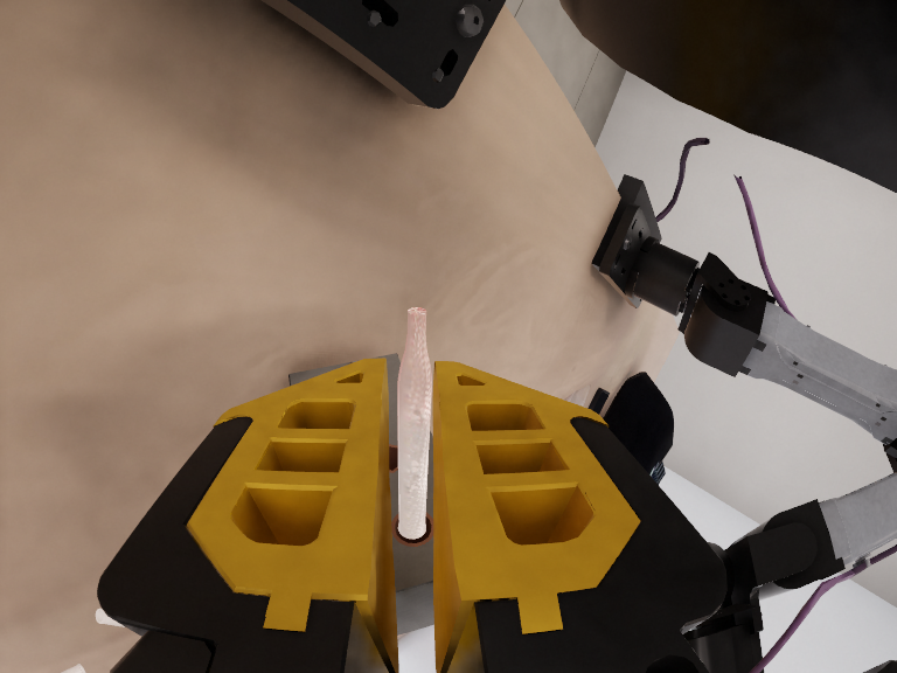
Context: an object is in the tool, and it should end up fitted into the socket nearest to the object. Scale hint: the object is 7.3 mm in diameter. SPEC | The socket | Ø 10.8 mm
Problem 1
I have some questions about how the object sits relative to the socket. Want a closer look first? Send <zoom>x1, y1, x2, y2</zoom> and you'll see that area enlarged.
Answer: <zoom>310, 460, 490, 640</zoom>
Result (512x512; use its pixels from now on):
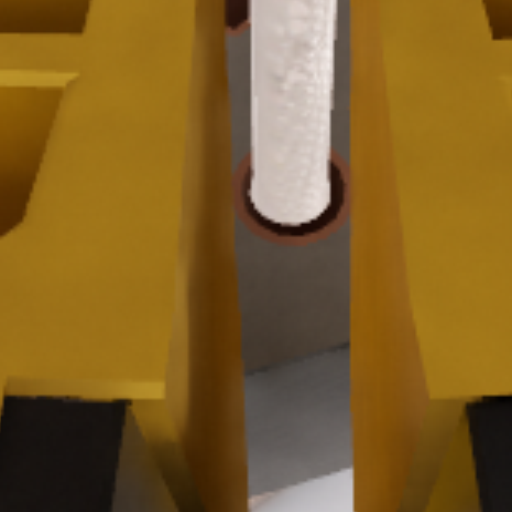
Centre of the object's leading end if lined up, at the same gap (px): [291, 121]
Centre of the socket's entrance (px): [293, 190]

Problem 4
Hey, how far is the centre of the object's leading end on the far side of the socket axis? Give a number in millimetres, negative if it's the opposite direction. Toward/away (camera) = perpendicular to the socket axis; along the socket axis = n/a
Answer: -7.7

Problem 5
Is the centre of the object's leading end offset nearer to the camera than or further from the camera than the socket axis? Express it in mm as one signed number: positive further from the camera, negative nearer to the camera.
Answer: -7.7
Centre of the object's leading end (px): [290, 192]
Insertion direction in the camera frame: [-0.05, 0.78, 0.62]
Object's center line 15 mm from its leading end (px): [292, 86]
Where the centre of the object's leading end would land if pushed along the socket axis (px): [292, 255]
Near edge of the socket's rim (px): [294, 236]
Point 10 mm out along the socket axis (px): [292, 144]

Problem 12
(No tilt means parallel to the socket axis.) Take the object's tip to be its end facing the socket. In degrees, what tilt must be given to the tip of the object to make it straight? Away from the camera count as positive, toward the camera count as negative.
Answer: +10°

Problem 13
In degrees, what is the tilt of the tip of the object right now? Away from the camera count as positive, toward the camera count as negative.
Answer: -10°
